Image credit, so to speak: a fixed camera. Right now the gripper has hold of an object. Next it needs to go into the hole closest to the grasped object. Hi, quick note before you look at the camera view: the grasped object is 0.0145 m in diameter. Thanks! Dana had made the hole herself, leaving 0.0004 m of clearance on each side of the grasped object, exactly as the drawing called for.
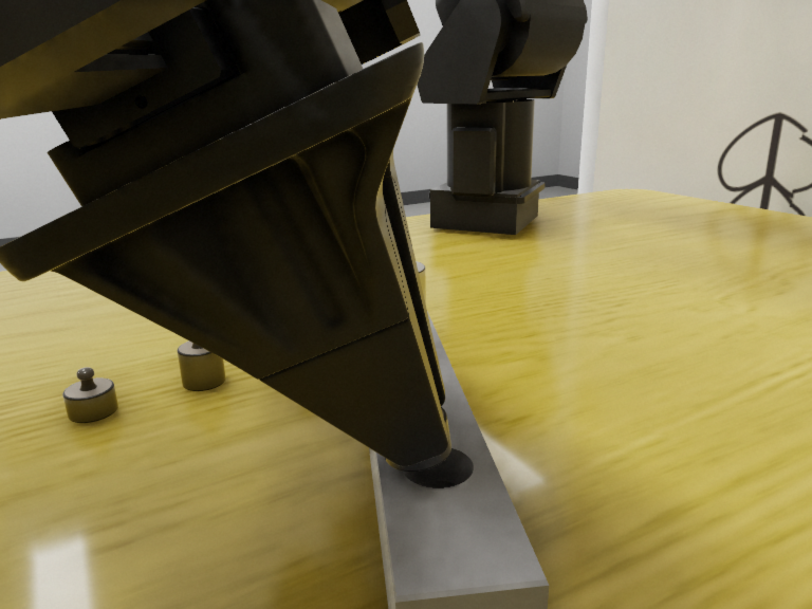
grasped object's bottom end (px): (418, 452)
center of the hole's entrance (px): (437, 466)
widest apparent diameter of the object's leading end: 67 px
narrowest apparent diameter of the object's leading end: 39 px
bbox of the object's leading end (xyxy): [385, 433, 451, 473]
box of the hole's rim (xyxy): [401, 446, 473, 488]
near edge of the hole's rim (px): (438, 488)
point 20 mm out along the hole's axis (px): (437, 382)
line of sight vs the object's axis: 56°
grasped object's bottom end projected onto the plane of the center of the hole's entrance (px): (418, 462)
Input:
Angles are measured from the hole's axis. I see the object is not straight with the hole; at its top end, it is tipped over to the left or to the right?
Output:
It is tipped to the left.
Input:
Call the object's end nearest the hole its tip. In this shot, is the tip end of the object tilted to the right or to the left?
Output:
It's tilted to the right.
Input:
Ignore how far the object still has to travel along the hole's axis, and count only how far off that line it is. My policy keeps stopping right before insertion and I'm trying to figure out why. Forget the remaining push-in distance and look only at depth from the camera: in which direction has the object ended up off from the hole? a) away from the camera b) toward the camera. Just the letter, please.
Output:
a
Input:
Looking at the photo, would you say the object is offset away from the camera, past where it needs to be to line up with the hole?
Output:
Yes
